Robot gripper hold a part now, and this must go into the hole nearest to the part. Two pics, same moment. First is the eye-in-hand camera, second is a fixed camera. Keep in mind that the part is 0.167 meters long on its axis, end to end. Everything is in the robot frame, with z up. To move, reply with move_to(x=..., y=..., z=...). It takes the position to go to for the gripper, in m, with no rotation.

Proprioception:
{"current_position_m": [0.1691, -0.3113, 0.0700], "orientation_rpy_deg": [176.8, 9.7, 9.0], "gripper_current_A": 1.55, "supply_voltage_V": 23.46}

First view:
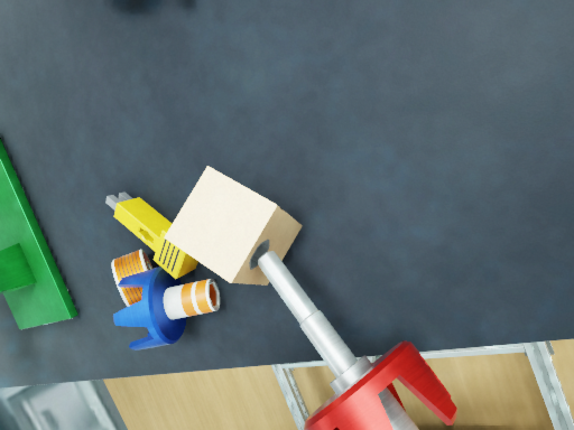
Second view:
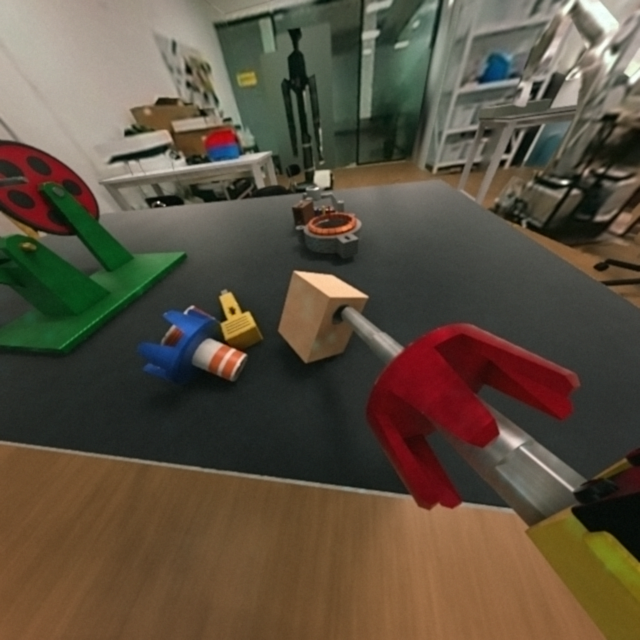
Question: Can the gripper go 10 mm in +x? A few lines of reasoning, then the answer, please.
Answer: Now at [0.1691, -0.3113, 0.0700]
Move by [0.0100, 0.0000, 0.0000]
x: 0.1691 + 0.0100 = 0.1791
y: -0.3113 + 0.0000 = -0.3113
z: 0.0700 + 0.0000 = 0.0700
Answer: move_to(x=0.1791, y=-0.3113, z=0.0700)
